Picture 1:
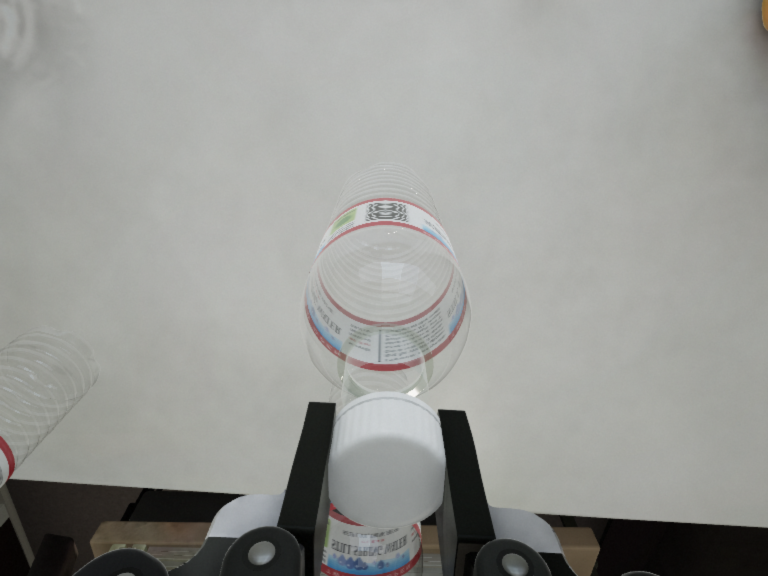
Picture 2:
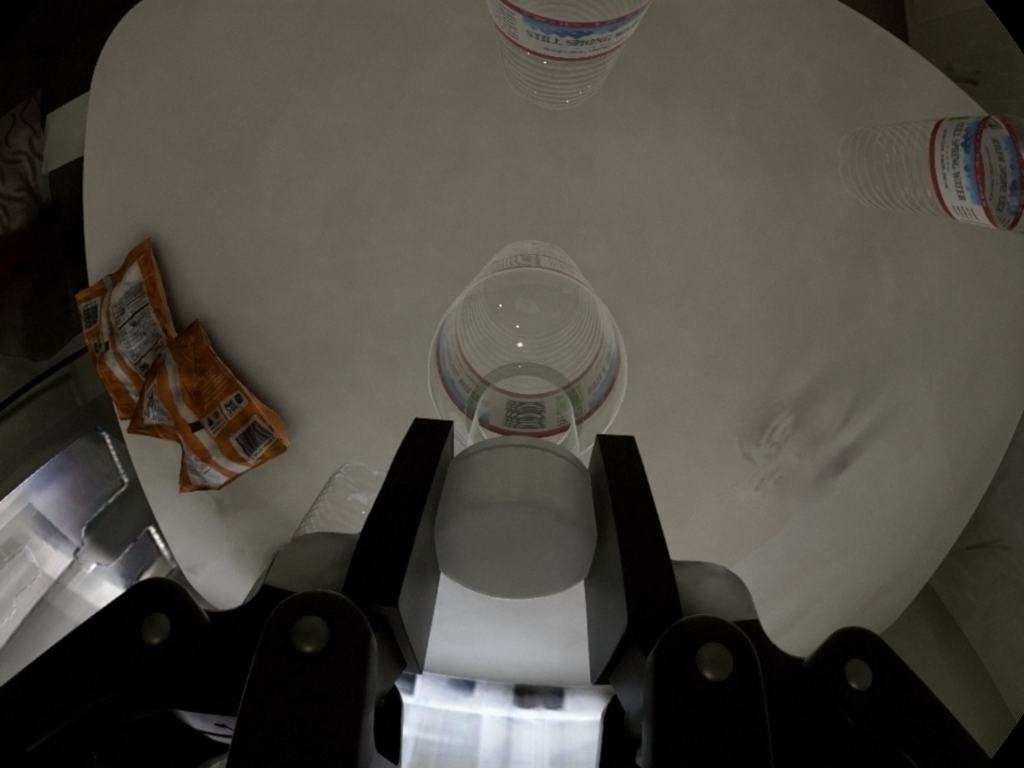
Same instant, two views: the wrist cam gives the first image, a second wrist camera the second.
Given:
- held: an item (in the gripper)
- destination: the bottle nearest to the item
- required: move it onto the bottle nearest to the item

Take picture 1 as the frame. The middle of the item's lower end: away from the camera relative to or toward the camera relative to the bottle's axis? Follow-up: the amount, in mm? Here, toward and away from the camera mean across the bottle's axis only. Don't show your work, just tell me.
away, 0.1 mm
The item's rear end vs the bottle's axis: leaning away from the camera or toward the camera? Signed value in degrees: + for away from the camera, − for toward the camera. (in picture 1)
-5
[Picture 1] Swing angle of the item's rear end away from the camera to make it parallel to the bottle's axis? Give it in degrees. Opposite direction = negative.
5
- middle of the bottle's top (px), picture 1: (385, 367)
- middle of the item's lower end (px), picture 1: (387, 439)
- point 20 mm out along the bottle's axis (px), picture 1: (384, 412)
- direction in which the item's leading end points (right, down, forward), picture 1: [0.01, -0.35, 0.94]
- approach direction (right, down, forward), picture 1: [0.01, -0.44, 0.90]
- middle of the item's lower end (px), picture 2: (516, 496)
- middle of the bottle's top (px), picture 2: (524, 420)
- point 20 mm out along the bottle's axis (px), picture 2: (521, 466)
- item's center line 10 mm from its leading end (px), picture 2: (514, 536)
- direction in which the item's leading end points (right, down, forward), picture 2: [0.05, -0.48, 0.88]
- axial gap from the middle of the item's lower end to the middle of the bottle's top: 29.8 mm
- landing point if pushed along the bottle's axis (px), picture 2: (521, 419)
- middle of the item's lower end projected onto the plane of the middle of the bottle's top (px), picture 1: (387, 367)
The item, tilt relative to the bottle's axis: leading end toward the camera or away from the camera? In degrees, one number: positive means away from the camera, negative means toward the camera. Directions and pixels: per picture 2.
-5
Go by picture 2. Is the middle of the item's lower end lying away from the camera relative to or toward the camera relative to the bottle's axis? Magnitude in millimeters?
toward, 0.1 mm
